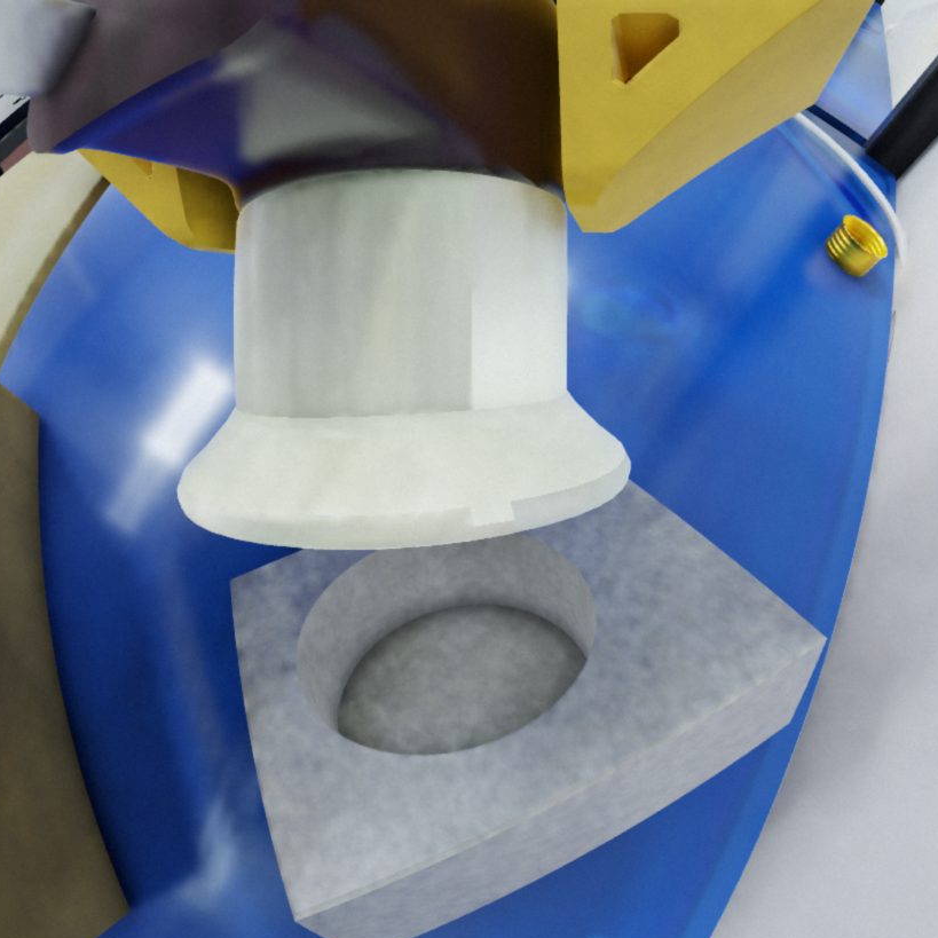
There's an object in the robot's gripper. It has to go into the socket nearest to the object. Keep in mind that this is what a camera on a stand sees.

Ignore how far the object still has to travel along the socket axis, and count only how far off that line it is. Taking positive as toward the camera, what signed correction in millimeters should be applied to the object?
-9.4 mm

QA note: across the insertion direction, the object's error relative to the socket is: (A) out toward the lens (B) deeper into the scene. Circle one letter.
A

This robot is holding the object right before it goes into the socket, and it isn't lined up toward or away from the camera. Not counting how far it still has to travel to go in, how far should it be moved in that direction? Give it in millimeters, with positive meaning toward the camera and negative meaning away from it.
-9.4 mm

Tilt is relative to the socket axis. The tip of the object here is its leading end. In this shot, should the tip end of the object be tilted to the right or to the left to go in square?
It should be tilted to the right.

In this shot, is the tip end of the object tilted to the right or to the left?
It's tilted to the left.

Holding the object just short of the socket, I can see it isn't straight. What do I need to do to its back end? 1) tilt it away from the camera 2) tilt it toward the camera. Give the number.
2

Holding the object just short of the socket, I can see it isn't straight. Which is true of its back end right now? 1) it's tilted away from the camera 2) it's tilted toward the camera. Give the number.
1

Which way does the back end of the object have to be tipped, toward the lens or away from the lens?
Toward the lens
